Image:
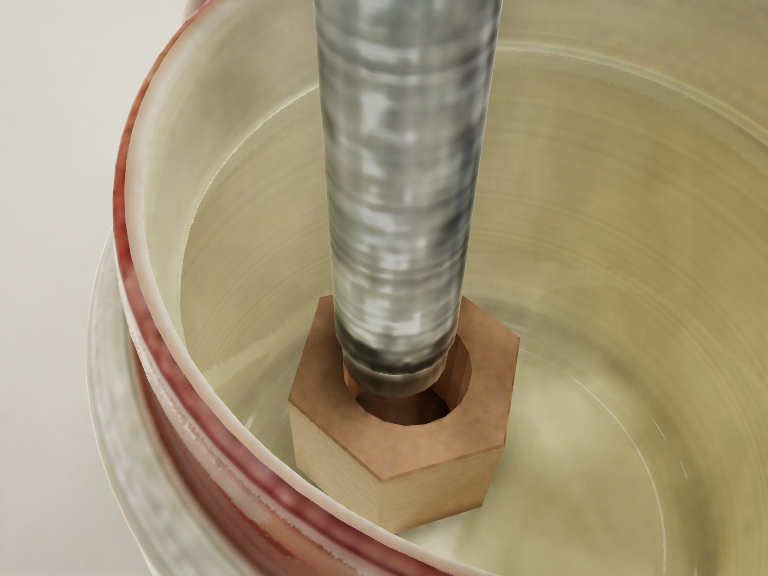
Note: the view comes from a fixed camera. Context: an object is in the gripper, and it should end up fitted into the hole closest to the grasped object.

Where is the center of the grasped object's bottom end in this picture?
[394, 358]
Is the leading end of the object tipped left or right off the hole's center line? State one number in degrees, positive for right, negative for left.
1.8
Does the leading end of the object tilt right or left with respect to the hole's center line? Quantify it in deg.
right, 1.8°
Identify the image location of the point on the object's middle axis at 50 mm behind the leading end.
[403, 102]
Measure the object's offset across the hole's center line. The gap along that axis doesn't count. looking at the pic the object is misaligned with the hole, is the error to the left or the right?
to the left
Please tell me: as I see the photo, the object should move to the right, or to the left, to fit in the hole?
To the right
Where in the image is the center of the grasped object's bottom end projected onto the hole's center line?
[407, 363]
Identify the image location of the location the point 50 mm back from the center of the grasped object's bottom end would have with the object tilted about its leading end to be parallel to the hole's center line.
[417, 119]
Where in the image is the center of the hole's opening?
[407, 366]
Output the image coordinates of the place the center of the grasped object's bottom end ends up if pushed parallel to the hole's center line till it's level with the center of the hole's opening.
[394, 360]
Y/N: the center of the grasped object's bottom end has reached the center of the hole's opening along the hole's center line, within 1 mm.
yes
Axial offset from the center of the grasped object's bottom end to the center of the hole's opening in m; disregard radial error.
0.001 m
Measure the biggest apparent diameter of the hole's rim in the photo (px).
129 px
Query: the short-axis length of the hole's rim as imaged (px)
113 px
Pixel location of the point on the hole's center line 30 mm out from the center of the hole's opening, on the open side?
[422, 248]
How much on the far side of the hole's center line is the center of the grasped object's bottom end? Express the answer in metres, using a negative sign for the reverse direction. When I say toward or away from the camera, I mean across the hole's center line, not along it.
0.001
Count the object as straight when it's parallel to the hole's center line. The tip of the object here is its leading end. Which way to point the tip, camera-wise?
Away from the camera.
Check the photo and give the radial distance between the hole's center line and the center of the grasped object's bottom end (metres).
0.002 m
